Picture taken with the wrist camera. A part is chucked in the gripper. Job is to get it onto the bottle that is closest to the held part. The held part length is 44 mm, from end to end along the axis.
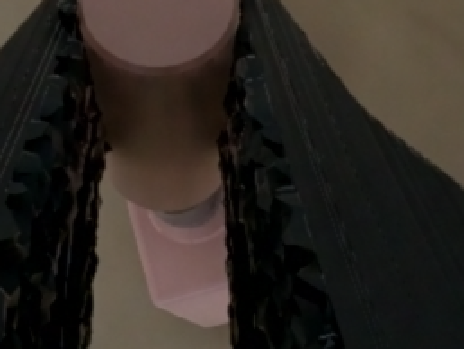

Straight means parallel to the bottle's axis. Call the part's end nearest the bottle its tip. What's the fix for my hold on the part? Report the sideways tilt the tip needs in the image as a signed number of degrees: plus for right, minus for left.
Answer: 13°
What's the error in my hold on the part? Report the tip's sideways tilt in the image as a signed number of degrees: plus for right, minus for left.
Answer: -13°
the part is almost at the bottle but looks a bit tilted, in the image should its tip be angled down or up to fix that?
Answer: its tip should be angled up.
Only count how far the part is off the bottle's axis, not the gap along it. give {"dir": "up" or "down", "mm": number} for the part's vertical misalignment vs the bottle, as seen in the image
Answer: {"dir": "up", "mm": 0.8}
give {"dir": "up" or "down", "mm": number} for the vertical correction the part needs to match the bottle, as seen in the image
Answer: {"dir": "down", "mm": 0.8}
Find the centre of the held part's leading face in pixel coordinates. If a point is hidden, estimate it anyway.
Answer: (166, 153)
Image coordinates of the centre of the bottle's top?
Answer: (175, 184)
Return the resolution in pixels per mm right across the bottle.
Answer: 6.5
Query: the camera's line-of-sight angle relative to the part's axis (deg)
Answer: 19 degrees
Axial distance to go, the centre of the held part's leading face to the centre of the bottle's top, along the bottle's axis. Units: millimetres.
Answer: 13.0 mm
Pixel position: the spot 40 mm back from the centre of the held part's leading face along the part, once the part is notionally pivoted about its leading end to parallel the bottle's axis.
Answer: (66, 31)
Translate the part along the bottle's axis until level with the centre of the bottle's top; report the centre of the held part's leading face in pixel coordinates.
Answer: (187, 178)
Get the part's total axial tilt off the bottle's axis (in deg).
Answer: 13 degrees
